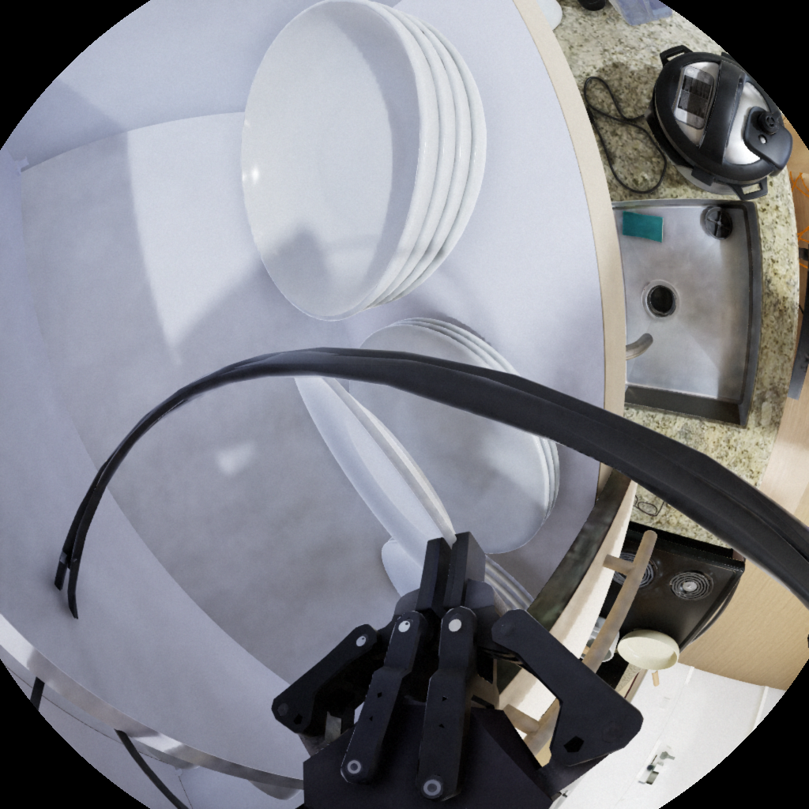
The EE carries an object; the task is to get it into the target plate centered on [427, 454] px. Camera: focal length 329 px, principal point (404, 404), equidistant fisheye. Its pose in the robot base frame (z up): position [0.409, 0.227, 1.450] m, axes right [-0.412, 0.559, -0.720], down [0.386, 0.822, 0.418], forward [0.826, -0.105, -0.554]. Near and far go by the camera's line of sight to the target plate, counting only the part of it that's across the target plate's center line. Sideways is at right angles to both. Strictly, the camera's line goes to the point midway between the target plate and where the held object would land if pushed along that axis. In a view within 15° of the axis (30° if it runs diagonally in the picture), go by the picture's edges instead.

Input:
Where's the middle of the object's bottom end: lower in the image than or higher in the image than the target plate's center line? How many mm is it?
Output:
1 mm higher

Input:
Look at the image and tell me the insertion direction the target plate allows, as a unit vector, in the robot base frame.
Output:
[0.00, 0.00, -1.00]

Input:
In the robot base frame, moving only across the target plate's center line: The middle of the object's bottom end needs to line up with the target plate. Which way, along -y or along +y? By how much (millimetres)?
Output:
2 mm +y

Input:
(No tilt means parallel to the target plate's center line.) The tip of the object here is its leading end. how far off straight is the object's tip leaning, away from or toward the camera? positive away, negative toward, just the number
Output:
-14°

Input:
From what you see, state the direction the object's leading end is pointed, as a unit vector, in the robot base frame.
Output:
[-0.24, -0.03, -0.97]

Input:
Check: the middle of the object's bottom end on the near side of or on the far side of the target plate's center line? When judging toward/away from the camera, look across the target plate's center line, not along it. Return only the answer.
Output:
Near side

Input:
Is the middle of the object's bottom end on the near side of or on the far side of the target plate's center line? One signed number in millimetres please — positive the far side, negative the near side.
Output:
-15
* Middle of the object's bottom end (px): (396, 475)
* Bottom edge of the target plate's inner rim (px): (498, 549)
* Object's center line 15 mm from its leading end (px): (379, 487)
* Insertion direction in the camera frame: [0.72, -0.42, 0.55]
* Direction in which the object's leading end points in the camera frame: [0.78, -0.52, 0.34]
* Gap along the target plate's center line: 43 mm
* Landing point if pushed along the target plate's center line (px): (435, 447)
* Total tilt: 14°
